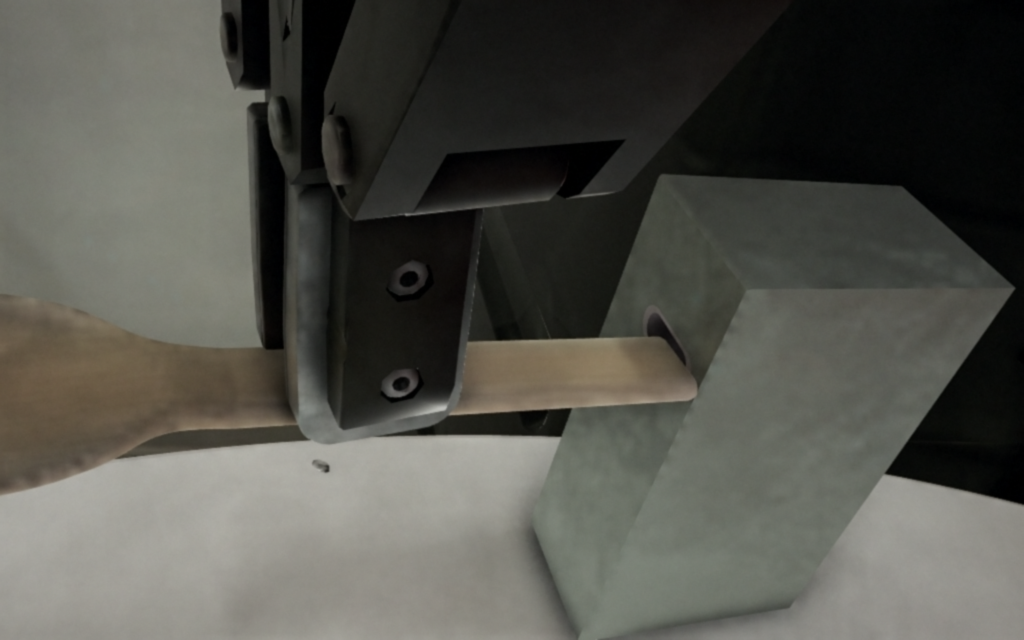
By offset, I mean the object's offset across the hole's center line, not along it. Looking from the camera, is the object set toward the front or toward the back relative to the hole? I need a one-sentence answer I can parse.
It is set toward the front.
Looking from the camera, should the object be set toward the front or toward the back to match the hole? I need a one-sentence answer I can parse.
It should be set toward the back.
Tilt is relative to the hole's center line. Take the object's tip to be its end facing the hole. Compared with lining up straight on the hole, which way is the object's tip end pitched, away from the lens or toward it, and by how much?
Away from the lens, 8°
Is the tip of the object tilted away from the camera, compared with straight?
Yes
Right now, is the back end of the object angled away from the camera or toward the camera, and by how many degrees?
Toward the camera, 8 degrees
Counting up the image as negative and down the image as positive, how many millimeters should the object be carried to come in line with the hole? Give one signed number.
-3.8 mm
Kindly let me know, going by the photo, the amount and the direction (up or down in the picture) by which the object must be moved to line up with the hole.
Up, 3.8 mm
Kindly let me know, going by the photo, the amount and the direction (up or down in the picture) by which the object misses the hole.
Down, 3.8 mm
